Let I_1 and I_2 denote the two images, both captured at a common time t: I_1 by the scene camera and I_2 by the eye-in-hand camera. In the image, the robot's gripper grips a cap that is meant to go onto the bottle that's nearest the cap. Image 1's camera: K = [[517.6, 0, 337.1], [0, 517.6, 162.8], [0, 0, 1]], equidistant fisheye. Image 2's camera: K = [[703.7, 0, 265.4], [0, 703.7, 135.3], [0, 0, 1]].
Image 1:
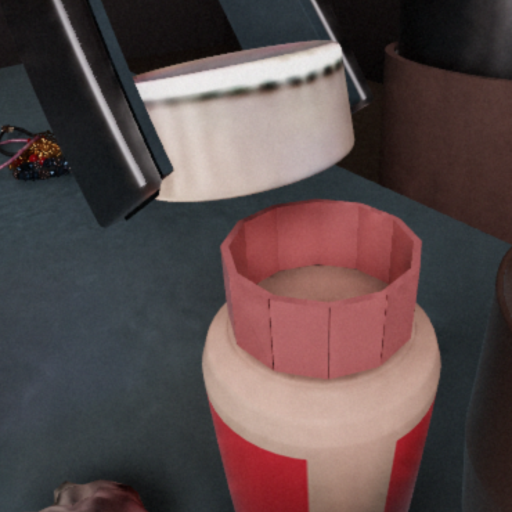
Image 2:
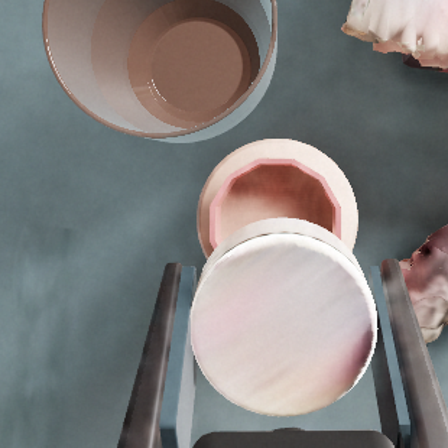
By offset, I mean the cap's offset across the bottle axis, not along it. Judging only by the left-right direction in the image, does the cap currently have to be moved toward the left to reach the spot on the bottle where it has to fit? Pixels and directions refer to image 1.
No
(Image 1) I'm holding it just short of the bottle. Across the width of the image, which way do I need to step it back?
To the right.
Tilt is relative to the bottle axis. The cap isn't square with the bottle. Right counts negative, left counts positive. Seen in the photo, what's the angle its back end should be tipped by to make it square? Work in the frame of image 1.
-9°
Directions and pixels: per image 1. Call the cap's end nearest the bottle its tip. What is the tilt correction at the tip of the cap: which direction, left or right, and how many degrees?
Left, 9°
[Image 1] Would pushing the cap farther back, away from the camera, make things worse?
Yes
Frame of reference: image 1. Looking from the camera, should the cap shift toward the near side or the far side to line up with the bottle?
Near side
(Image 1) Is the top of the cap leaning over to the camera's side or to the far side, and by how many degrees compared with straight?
To the far side, 7 degrees.
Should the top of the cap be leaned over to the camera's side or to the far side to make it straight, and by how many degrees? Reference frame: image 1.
To the camera's side, 7 degrees.
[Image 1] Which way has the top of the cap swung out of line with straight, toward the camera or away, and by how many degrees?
Away from the camera, 7°
